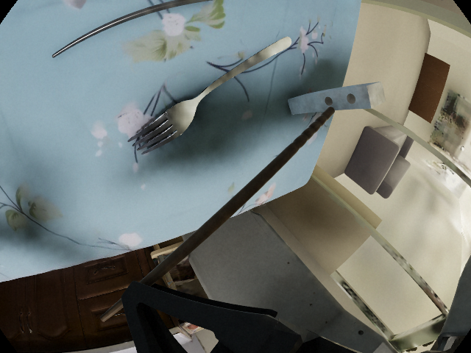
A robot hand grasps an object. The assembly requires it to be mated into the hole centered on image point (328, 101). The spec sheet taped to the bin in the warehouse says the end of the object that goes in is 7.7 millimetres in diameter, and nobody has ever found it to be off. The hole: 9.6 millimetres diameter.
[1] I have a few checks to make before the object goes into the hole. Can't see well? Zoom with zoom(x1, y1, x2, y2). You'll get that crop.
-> zoom(270, 60, 370, 160)
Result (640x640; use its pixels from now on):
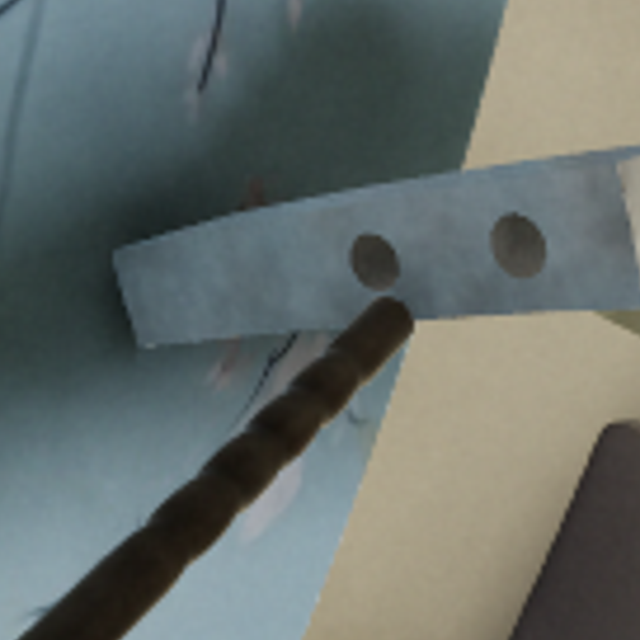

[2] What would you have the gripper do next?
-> Swing the object's back end 13° toward the top of the picture and 5° to the far side, pivoting on its leading end. Move the object 8.7 mm toward the top of the picture and 9.8 mm to the far side. Then push it straight in.

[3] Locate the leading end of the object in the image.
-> (393, 317)

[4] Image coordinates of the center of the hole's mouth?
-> (374, 262)

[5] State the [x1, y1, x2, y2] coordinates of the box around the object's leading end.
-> [369, 293, 416, 341]

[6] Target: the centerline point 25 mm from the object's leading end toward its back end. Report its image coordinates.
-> (317, 393)

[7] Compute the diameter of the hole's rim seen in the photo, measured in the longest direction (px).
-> 62

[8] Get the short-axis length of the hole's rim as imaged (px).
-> 46

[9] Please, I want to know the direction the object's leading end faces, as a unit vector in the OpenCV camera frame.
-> [0.71, -0.62, 0.34]

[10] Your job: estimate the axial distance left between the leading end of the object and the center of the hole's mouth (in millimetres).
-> 13.4

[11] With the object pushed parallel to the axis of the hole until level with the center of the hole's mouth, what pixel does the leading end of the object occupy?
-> (440, 298)
